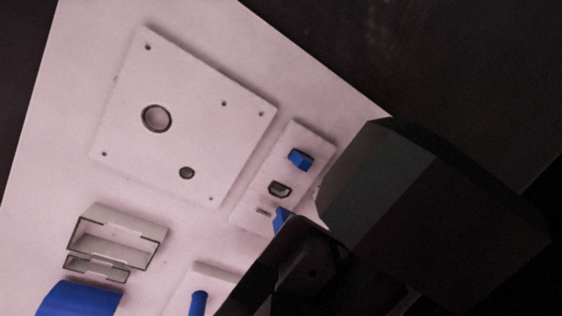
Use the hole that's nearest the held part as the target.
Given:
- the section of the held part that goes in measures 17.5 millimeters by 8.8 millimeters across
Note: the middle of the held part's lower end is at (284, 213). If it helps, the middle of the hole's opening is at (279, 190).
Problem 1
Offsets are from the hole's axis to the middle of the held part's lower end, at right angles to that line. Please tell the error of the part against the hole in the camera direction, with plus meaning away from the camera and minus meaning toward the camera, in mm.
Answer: +5.6 mm
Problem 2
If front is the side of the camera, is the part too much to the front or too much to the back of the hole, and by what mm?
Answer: Too much to the back, 5.6 mm.
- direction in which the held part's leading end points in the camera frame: [-0.14, -0.38, 0.91]
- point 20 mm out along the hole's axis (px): (282, 202)
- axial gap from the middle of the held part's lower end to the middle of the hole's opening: 28.9 mm
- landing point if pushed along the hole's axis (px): (280, 195)
